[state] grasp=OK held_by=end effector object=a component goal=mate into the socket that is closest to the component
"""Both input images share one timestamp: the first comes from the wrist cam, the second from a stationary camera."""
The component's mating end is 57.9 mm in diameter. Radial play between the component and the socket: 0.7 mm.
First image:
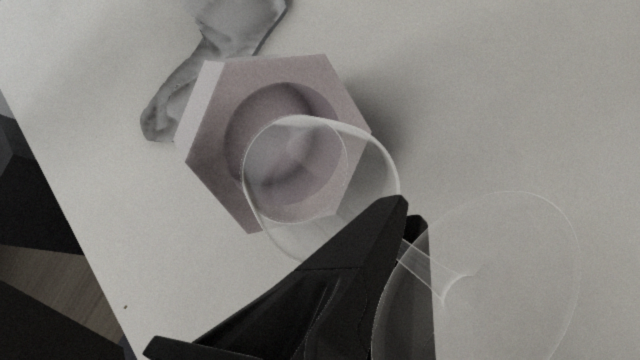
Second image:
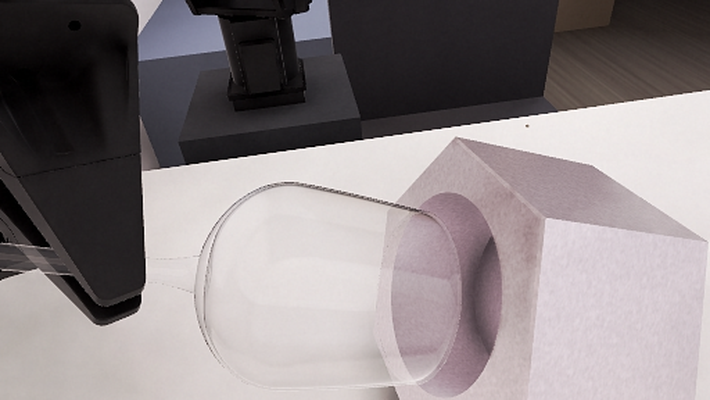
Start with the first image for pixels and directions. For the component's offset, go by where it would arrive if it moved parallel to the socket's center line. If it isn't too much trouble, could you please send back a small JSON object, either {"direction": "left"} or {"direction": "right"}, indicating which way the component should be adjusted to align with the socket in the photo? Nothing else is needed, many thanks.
{"direction": "left"}
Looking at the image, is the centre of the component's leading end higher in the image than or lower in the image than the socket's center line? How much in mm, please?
lower, 12 mm
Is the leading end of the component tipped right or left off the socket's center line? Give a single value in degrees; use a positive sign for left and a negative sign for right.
-1
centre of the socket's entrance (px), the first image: [285, 146]
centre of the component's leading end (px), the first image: [295, 169]
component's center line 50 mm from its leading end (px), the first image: [336, 201]
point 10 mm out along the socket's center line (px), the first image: [292, 150]
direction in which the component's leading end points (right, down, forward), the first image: [-0.37, -0.27, 0.89]
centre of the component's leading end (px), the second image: [413, 294]
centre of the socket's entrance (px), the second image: [436, 290]
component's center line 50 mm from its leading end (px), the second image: [259, 280]
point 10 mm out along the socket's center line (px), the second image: [406, 288]
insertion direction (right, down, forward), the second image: [0.92, 0.13, 0.37]
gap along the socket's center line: 1 mm
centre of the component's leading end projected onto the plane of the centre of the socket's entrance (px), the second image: [415, 294]
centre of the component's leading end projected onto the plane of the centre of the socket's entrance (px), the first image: [294, 169]
